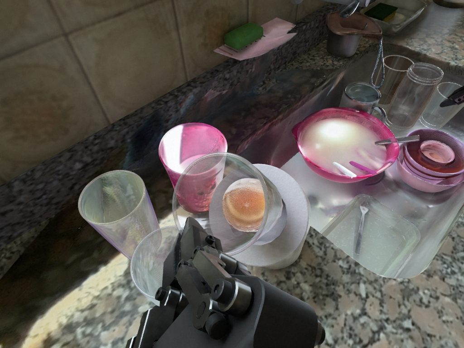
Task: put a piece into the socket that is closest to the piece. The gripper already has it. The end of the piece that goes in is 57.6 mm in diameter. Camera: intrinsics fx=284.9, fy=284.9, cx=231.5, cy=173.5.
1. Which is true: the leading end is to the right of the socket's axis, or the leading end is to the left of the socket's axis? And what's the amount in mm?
3.1 mm right
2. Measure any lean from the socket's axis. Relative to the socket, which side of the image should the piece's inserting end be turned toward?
Left
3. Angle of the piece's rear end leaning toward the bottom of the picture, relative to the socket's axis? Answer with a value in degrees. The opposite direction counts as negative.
1
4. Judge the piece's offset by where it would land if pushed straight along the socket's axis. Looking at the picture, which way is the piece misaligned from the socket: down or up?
Up
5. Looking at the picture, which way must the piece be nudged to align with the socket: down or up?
Down
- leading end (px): [256, 205]
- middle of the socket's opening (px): [256, 214]
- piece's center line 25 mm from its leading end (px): [248, 204]
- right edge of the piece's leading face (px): [283, 204]
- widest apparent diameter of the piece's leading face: 54 px
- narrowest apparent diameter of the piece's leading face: 51 px
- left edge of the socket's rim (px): [227, 214]
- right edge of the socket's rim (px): [287, 214]
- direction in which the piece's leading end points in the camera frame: [0.34, 0.11, 0.93]
